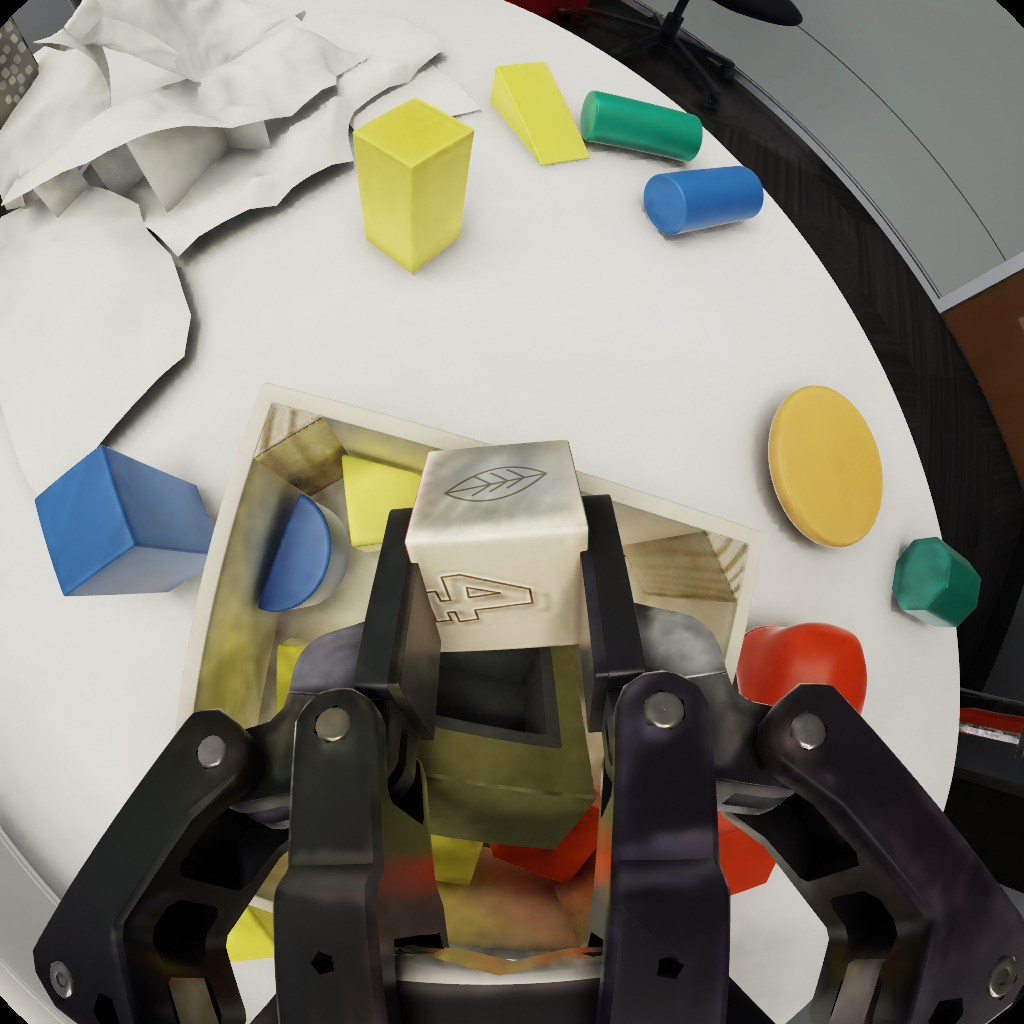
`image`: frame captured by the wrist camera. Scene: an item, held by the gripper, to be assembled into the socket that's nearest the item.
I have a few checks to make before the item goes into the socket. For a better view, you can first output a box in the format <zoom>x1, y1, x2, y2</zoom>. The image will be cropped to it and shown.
<zoom>270, 410, 740, 880</zoom>
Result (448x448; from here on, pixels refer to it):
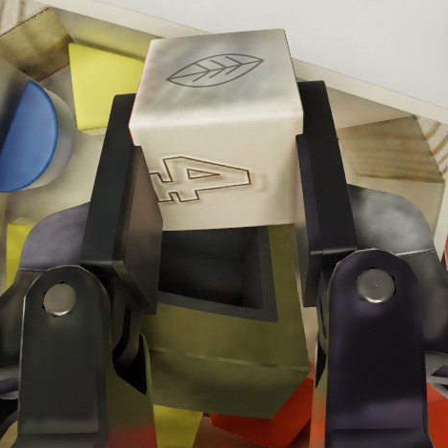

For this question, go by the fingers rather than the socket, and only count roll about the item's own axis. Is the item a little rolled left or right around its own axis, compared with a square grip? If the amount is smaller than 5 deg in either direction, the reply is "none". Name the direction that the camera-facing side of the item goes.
none

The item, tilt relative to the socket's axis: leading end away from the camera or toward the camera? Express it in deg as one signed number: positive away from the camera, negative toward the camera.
15

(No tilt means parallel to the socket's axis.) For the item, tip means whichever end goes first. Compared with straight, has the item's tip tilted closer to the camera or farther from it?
Farther from the camera.

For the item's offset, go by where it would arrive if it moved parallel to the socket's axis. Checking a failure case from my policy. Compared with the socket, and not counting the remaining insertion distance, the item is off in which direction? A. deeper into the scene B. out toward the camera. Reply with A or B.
B

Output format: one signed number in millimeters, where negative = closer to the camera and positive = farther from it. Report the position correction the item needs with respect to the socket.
1.5

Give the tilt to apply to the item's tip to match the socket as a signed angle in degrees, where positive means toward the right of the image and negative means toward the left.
-18°

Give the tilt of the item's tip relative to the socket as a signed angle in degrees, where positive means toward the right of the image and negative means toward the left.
+18°

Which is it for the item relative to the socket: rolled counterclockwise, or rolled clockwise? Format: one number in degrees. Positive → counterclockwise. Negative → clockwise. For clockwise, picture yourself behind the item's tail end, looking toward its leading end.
1

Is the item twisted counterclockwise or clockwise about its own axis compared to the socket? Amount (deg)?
Counterclockwise, 1 deg

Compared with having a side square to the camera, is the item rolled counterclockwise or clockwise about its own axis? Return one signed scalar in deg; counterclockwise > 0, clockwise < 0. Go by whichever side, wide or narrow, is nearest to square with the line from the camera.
-4

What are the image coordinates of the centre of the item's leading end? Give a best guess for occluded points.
[228, 178]

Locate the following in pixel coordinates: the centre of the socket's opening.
[201, 251]

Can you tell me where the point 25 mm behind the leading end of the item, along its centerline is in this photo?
[217, 88]

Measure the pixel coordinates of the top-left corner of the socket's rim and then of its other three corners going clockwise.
[148, 199], [256, 223], [264, 310], [130, 284]

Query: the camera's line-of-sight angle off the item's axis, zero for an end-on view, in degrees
45 deg

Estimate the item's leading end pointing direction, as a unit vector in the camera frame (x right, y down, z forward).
[0.09, 0.81, 0.58]

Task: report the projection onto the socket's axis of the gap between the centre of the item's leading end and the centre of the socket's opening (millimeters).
25.6 mm

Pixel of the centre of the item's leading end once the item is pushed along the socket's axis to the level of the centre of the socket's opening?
[201, 255]

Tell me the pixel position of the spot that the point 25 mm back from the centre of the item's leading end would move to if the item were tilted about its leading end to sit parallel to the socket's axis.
[262, 81]
